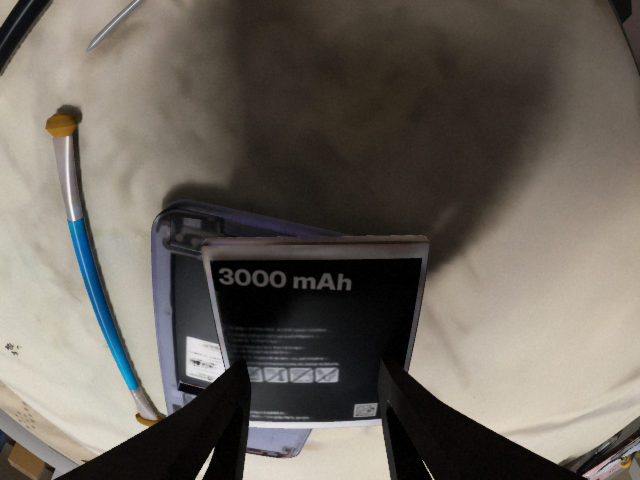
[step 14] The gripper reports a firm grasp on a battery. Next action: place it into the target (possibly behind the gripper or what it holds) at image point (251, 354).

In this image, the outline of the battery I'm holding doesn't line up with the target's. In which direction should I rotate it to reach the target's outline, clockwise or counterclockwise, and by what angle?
Clockwise, 15°.
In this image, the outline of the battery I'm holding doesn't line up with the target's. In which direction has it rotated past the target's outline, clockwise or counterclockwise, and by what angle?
Counterclockwise, 15°.
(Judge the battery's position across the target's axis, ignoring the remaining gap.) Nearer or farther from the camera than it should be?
nearer
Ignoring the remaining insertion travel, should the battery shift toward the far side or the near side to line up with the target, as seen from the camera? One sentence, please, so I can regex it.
It should shift toward the far side.
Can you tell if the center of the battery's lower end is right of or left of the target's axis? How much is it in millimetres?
23.2 mm right
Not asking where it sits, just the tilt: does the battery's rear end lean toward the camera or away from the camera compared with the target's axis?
toward
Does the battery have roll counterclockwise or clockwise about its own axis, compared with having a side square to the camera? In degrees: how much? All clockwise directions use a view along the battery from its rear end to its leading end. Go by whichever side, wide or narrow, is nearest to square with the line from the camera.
0 degrees
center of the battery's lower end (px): [316, 348]
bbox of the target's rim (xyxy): [169, 252, 364, 416]
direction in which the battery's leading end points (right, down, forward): [-0.02, -0.37, 0.93]
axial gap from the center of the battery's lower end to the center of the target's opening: 11.9 mm
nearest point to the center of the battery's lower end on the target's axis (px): [246, 377]
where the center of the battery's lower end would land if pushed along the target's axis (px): [316, 324]
